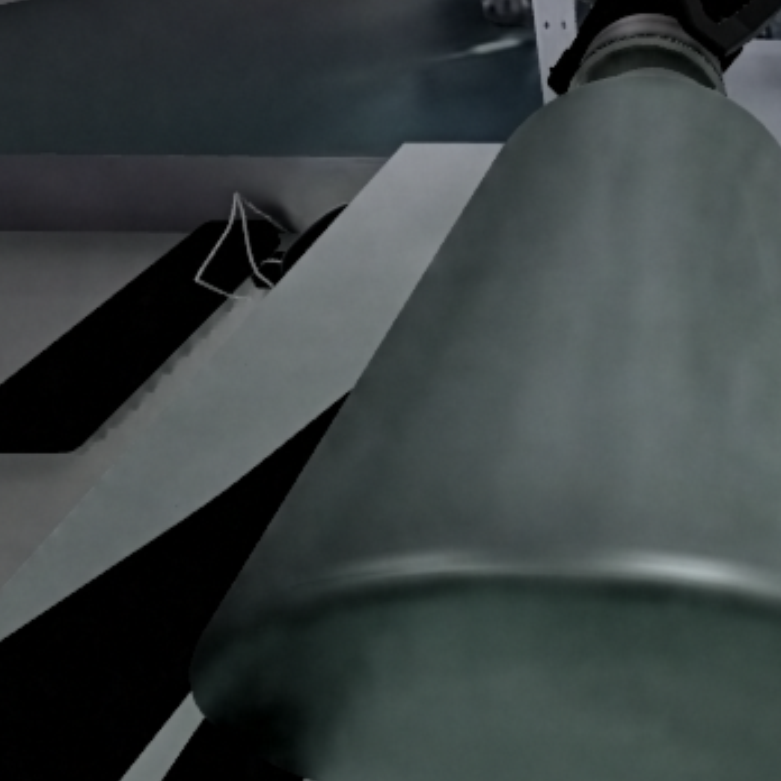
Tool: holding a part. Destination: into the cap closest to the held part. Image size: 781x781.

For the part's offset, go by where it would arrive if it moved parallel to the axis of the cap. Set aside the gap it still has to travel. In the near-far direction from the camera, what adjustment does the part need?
Move it nearer the camera.
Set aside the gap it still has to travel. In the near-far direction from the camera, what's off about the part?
It's too far from the camera.
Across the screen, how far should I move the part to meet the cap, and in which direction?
2.6 mm to the left
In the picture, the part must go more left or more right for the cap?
More left
